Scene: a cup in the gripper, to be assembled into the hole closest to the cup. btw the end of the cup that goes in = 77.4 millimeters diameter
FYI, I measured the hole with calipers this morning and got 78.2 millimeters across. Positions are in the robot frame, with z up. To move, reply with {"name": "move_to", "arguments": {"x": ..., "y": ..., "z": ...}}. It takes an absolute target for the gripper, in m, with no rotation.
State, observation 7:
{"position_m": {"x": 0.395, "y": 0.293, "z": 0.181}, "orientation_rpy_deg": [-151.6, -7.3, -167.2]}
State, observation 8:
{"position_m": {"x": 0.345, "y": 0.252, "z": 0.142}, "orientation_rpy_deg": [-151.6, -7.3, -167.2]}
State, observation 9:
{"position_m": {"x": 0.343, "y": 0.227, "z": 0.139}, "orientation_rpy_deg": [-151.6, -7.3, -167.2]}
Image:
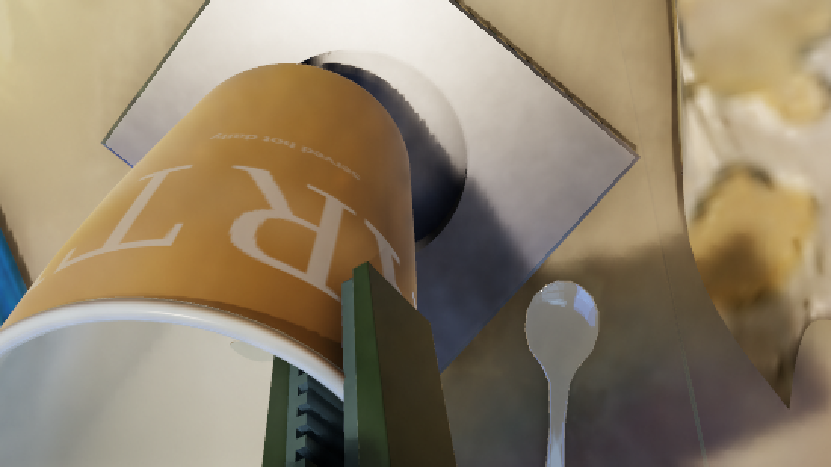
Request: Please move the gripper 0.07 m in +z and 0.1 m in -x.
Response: {"name": "move_to", "arguments": {"x": 0.243, "y": 0.227, "z": 0.209}}
